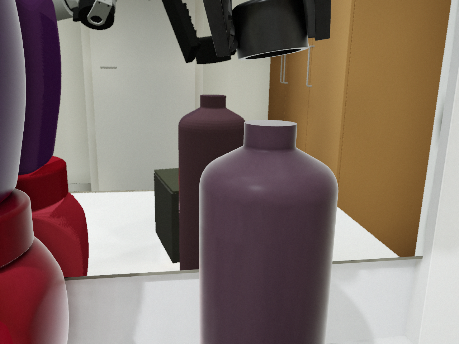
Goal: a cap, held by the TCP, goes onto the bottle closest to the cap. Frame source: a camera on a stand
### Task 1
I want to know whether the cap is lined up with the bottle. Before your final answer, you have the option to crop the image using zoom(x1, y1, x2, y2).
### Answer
zoom(180, 0, 390, 210)
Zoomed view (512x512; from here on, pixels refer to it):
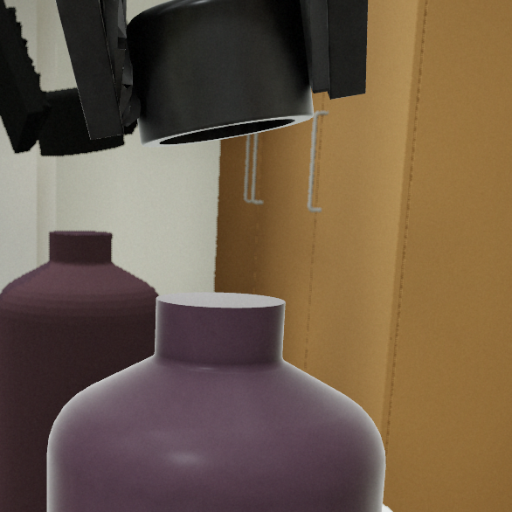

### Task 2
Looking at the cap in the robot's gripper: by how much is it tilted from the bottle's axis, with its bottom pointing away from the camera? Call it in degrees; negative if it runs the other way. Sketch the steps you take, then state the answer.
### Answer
If it were straight, the cap would be seen about 92° from end-on
It's seen about 94° from end-on
Its top leans 94 - 92 = 2° away from the camera, so its bottom points towards the camera
Final answer: -2

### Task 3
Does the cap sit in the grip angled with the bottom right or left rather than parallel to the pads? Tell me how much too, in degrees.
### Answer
0°

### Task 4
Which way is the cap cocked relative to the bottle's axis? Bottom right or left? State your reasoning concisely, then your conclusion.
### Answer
Bottom at (226, 132)
20 mm back along its center line: (212, 26)
If it were straight, that would be at (231, 23)
The difference has a component of 18.4 px left
At about 5.23 px/mm, that's 18.4 / 5.23 = 3.5 mm
Its top leans asin(3.5 / 20) = 10° that way, so its bottom points right
Final answer: right

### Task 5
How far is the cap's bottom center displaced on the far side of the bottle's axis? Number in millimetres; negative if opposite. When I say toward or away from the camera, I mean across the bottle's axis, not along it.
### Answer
+1.6

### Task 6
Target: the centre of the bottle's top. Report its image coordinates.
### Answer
(220, 299)

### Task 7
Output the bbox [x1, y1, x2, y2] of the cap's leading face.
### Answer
[141, 115, 314, 147]

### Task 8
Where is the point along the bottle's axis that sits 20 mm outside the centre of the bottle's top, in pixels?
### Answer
(224, 198)

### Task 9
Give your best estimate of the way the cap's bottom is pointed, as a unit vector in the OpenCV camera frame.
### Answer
[0.15, 0.97, 0.18]

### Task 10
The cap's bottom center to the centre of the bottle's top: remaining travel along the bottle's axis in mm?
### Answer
32.7 mm

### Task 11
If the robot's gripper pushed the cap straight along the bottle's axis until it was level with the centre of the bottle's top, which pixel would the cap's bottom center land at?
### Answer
(219, 298)
